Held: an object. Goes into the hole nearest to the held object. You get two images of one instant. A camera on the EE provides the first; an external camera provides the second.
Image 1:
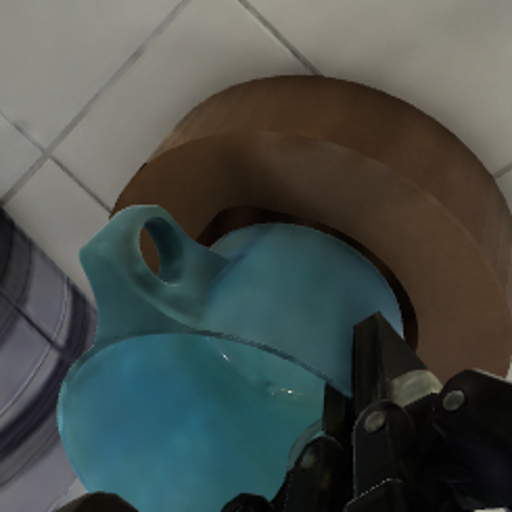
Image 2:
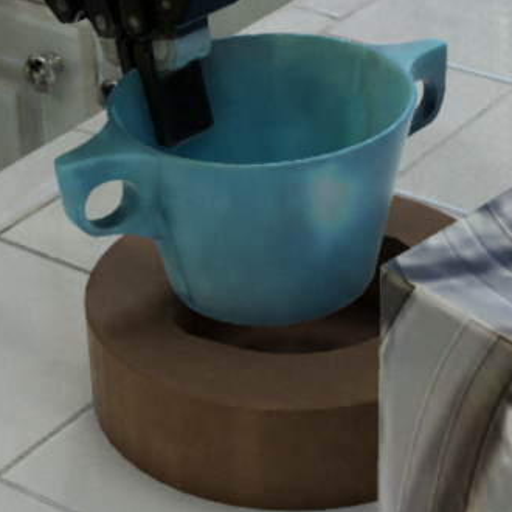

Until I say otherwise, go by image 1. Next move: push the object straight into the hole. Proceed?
Not yet. Move the object 8 mm further from the camera. Then push it straight in.
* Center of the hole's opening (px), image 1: [293, 315]
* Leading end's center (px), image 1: [297, 305]
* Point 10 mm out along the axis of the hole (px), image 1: [284, 336]
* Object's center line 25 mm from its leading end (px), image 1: [274, 362]
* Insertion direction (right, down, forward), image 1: [0.30, -0.47, 0.83]
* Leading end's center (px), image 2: [271, 274]
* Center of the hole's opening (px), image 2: [295, 284]
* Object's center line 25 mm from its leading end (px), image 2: [268, 208]
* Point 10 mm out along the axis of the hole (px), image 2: [295, 258]
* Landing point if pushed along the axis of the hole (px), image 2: [272, 282]
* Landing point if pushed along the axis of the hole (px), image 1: [300, 299]
